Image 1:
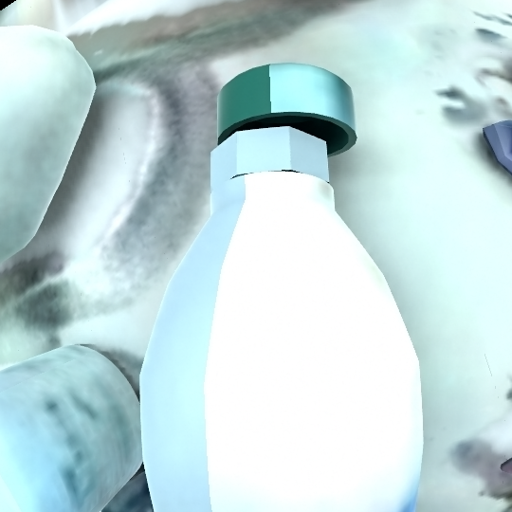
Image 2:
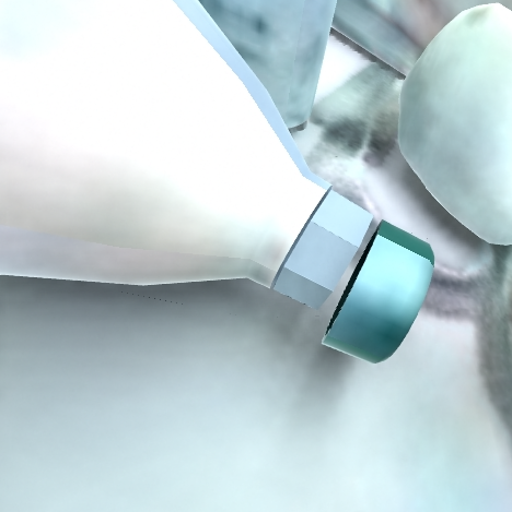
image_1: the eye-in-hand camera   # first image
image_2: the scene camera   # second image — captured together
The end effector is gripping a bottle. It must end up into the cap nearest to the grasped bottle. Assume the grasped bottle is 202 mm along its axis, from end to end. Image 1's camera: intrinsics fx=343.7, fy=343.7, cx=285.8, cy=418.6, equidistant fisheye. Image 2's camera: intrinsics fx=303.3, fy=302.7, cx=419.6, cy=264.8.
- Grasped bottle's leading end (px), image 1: (270, 154)
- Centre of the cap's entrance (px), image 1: (287, 141)
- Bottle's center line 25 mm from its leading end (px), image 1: (273, 246)
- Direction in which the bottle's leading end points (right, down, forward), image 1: [-0.04, -0.96, -0.28]
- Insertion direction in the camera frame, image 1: [-0.04, -0.92, -0.39]
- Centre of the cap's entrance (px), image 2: (352, 279)
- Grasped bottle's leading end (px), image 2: (345, 259)
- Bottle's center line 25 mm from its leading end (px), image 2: (249, 207)
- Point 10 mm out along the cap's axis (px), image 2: (314, 262)
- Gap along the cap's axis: 4 mm
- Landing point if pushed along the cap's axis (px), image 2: (358, 265)
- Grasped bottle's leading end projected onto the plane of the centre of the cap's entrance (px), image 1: (269, 141)

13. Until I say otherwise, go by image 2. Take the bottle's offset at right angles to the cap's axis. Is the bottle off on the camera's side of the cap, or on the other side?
the other side

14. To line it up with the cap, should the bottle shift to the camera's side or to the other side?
the camera's side

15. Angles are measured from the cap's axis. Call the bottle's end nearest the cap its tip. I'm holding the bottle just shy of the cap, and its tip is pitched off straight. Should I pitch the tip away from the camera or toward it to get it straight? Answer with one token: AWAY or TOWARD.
TOWARD

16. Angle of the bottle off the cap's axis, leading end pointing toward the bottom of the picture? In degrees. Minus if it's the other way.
3

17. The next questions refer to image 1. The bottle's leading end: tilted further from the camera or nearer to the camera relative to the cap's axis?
Further

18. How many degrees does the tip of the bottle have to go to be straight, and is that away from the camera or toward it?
6°, toward the camera

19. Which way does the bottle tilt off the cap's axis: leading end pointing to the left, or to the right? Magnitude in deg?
0°
